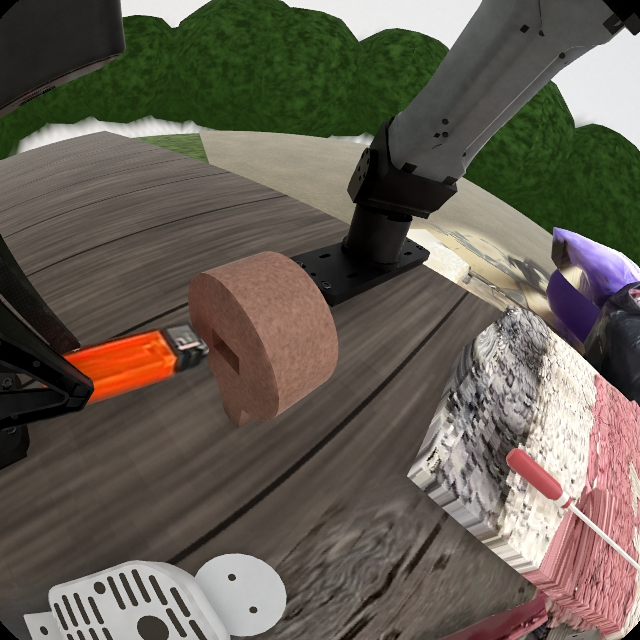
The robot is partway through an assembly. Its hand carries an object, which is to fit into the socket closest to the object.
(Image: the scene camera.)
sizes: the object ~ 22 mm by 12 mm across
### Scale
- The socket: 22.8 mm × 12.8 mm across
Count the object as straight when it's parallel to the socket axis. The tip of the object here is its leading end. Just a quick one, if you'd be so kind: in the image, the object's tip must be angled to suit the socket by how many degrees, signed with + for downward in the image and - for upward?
-9°
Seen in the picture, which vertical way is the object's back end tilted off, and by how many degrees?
Up, 9°
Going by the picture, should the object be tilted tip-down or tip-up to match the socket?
tip-up
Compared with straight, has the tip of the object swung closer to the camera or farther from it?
farther
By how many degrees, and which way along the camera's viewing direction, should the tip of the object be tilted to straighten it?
10° toward the camera
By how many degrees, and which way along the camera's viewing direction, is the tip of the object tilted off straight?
10° away from the camera
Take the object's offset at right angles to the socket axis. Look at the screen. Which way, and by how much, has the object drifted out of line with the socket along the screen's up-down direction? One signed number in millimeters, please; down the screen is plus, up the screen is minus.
-10 mm
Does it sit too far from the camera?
Yes.
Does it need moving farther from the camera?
No.
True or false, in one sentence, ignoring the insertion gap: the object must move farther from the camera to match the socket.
False, it must not move farther from the camera.
